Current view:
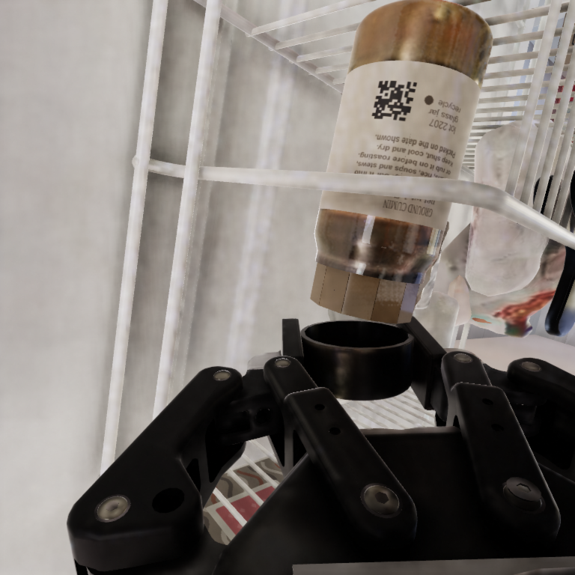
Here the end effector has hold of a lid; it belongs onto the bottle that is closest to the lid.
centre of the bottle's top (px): x=359, y=308
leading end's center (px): x=355, y=332
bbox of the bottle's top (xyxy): [311, 295, 410, 323]
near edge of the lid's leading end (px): x=352, y=349
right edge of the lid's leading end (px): x=414, y=335
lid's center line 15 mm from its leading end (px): x=354, y=369
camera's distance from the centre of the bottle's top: 15.2 cm
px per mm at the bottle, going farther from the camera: 0.4
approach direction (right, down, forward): [0.18, -0.97, -0.16]
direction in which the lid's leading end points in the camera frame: [-0.01, -0.99, -0.15]
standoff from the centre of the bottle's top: 10 mm
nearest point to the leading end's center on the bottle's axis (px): x=354, y=333
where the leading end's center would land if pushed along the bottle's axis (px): x=361, y=307
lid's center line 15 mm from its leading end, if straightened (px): x=347, y=368
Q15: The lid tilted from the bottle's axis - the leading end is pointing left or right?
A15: left
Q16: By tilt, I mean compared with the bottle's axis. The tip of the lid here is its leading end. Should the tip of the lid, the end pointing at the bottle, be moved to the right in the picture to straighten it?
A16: Yes
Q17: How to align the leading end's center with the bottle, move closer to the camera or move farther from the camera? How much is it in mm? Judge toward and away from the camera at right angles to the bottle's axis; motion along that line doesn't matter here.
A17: Hard to tell from this view: probably between 9 mm closer and 1 mm farther. I'd look again from closer, or from another side.
